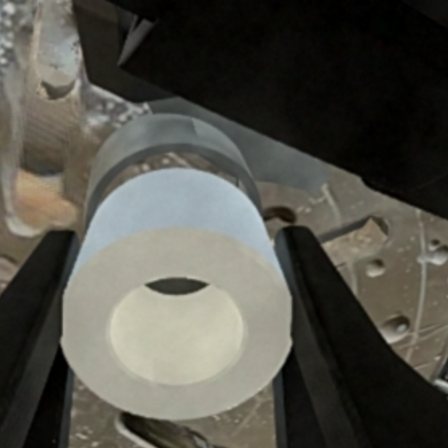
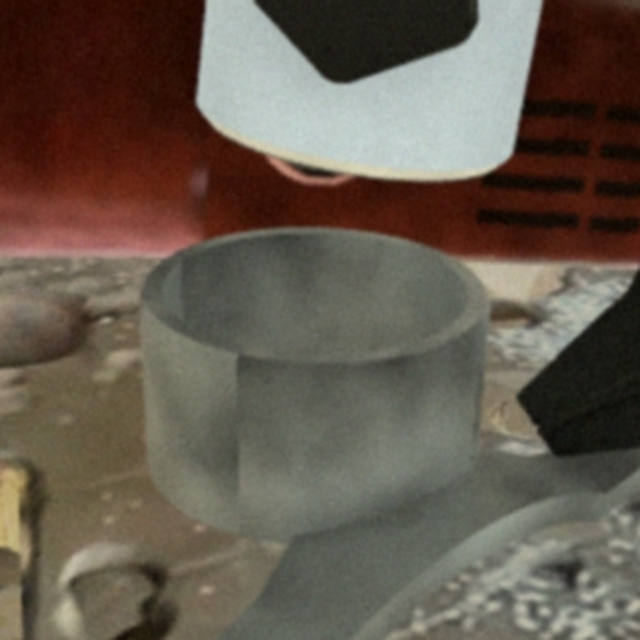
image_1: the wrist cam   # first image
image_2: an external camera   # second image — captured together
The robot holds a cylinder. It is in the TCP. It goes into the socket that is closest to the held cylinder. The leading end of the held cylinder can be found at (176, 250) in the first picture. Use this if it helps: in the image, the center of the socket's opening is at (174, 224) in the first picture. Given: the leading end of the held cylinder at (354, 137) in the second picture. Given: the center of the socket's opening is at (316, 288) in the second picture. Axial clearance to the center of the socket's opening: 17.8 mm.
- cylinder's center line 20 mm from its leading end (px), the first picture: (176, 298)
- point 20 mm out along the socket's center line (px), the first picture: (182, 271)
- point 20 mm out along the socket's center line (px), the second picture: (319, 117)
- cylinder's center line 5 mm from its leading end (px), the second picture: (361, 91)
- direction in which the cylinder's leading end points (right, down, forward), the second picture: [-0.17, 0.90, 0.41]
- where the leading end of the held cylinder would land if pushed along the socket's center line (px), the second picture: (350, 287)
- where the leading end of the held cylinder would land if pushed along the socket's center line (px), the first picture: (170, 210)

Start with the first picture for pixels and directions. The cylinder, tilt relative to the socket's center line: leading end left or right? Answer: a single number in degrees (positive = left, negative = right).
-3

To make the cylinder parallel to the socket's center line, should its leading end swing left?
yes

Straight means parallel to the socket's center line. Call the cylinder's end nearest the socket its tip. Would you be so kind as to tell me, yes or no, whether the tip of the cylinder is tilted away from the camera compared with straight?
Yes

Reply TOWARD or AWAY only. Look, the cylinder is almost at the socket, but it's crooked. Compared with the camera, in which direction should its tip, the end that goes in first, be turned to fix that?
TOWARD

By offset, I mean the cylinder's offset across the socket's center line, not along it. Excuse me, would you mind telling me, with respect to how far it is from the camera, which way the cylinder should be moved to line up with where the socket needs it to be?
Farther from the camera

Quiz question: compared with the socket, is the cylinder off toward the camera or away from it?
Toward it
